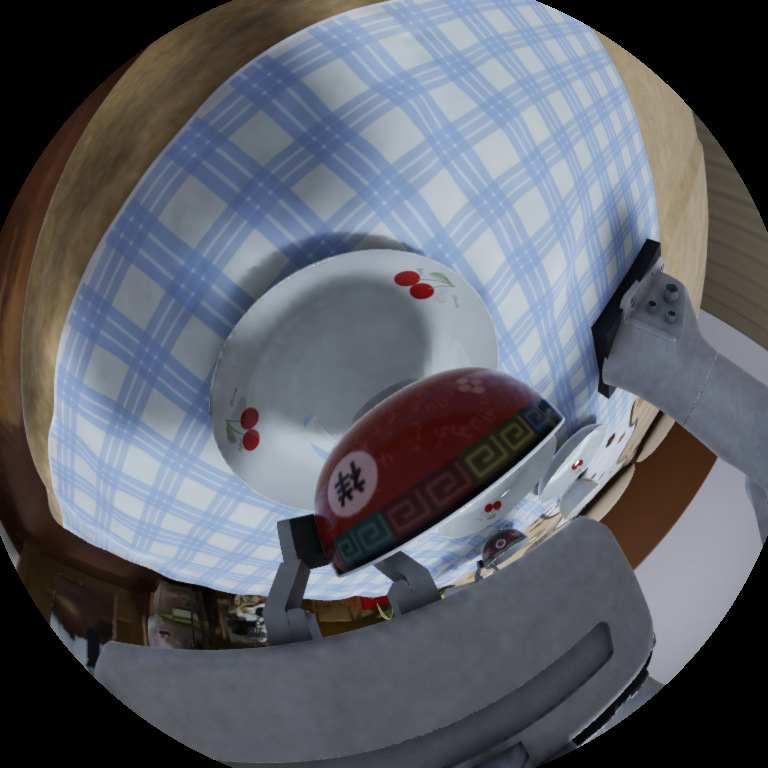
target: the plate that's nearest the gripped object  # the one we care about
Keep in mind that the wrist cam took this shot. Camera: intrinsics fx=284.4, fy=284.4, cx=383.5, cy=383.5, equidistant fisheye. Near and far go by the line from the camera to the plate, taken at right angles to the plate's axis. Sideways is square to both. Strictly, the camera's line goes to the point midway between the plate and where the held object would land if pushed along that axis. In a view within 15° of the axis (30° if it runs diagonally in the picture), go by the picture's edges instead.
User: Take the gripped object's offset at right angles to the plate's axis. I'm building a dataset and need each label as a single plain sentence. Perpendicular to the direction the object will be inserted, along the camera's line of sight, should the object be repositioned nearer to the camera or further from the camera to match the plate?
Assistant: It should be repositioned further from the camera.
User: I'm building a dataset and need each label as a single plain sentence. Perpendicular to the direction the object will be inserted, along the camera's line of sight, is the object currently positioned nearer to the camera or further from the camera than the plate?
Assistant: It is positioned nearer to the camera.
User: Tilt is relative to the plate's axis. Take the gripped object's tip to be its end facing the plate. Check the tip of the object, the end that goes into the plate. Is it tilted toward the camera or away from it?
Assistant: Toward the camera
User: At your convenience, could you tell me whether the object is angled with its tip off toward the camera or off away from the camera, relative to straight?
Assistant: Toward
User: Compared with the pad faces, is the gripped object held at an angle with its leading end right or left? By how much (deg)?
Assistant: left, 12 deg
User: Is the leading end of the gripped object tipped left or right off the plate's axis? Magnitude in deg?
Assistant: left, 1 deg
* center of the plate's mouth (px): (375, 415)
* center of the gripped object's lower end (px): (389, 409)
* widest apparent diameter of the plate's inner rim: 299 px
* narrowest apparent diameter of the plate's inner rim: 239 px
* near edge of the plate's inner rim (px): (287, 280)
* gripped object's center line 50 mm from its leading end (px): (450, 497)
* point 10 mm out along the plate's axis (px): (381, 426)
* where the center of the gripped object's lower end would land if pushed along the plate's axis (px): (370, 382)
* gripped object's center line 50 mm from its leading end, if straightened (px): (443, 486)
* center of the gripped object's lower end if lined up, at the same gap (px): (392, 444)
